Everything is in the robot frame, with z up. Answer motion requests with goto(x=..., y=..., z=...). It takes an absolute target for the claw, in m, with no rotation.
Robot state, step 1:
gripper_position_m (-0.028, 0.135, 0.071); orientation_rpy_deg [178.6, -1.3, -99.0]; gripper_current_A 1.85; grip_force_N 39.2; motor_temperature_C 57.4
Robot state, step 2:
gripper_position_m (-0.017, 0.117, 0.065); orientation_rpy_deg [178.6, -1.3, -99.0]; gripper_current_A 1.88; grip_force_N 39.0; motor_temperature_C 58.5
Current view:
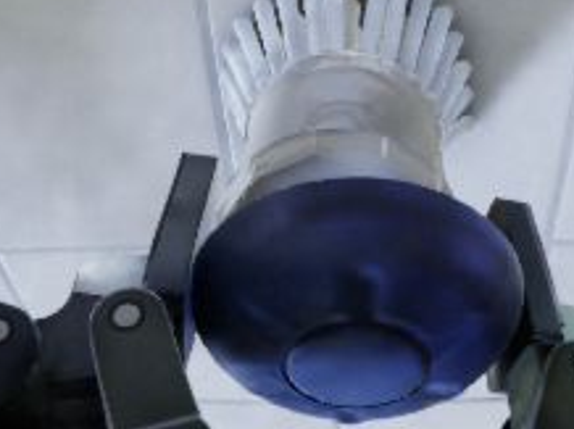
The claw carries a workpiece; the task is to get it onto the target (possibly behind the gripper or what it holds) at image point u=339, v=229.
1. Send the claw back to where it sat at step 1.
goto(x=-0.028, y=0.135, z=0.071)
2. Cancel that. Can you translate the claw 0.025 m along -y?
goto(x=-0.017, y=0.092, z=0.065)
